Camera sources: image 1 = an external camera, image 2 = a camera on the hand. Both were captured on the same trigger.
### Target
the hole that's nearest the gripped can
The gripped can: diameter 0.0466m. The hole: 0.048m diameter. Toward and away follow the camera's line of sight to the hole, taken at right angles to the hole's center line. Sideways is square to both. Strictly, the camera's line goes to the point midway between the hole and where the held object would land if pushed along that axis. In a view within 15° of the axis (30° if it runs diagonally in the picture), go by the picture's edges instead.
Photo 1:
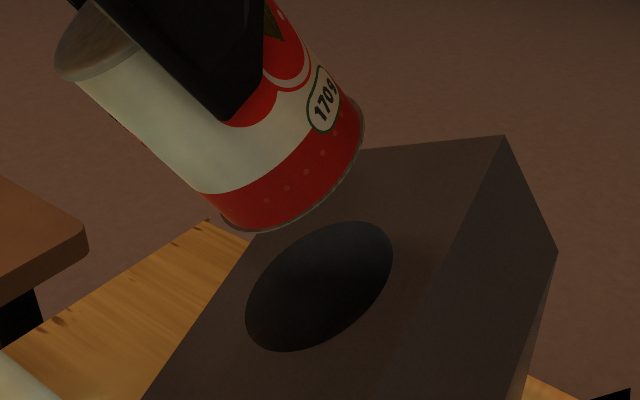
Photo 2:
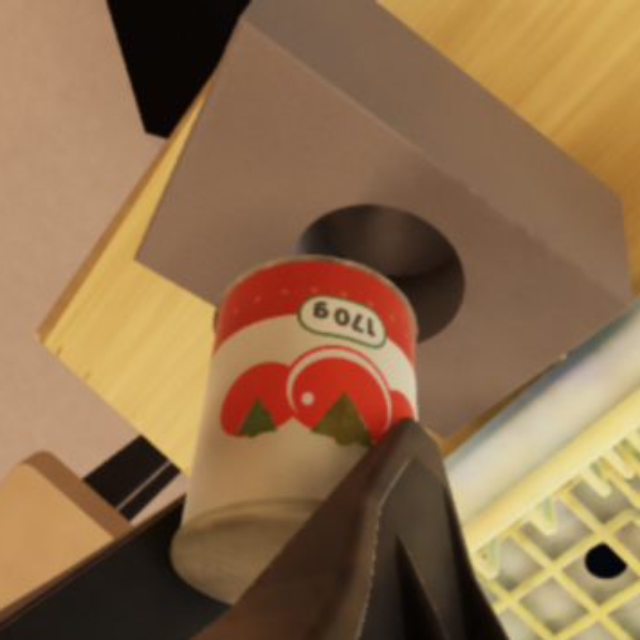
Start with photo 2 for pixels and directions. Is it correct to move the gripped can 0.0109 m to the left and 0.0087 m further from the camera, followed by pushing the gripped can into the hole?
No. That move goes the wrong way. Tilt the gripped can's tail end 10° to the left, pivoting on its leading end. Shift the gripped can 0.0109 m to the right and 0.0087 m further from the camera. Then push it straight in.

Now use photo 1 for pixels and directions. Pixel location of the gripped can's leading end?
[288, 159]

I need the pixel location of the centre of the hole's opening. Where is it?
[316, 281]

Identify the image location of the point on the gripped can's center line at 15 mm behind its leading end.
[254, 122]

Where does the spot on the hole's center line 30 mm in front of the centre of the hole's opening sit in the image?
[259, 207]

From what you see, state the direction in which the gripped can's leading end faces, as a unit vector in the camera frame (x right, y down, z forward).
[0.54, 0.57, 0.62]

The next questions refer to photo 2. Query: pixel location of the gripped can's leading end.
[315, 335]

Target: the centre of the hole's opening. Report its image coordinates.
[375, 283]

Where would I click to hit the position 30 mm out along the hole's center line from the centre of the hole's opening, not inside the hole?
[356, 361]

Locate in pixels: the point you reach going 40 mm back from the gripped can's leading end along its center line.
[306, 486]

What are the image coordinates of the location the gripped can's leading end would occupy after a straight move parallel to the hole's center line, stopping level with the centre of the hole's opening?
[343, 246]

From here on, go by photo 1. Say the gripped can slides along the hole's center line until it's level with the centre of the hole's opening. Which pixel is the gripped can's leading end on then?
[348, 247]

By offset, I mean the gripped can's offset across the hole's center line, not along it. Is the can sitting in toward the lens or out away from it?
out

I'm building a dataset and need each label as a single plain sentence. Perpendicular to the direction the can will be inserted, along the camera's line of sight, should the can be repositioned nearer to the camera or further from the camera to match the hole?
It should be repositioned nearer to the camera.

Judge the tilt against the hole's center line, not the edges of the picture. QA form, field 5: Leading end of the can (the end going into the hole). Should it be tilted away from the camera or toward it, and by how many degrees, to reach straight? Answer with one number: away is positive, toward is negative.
-8°

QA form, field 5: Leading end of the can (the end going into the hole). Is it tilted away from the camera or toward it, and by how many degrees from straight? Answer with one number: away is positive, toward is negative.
8°
